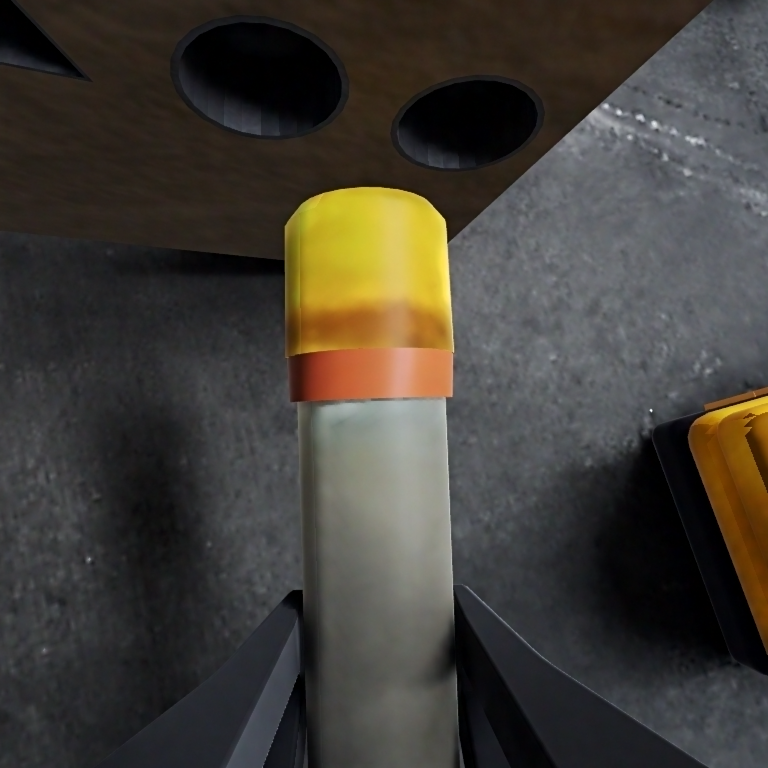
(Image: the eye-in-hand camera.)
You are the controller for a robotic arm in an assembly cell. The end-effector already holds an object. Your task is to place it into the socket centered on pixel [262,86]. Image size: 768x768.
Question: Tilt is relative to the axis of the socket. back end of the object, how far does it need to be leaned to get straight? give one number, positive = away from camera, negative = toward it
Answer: -8°
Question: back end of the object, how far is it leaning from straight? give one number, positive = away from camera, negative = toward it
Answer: +8°
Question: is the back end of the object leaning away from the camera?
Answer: yes
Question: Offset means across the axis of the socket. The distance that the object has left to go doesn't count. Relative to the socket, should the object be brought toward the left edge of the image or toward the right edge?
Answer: It should be brought toward the left edge.
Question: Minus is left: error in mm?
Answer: 18.0 mm
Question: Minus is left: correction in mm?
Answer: -18.0 mm
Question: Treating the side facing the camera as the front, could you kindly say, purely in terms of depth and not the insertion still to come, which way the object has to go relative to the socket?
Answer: Toward the back
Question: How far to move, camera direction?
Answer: 2.5 mm away from the camera.
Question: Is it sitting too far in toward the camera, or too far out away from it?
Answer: Too far in toward the camera
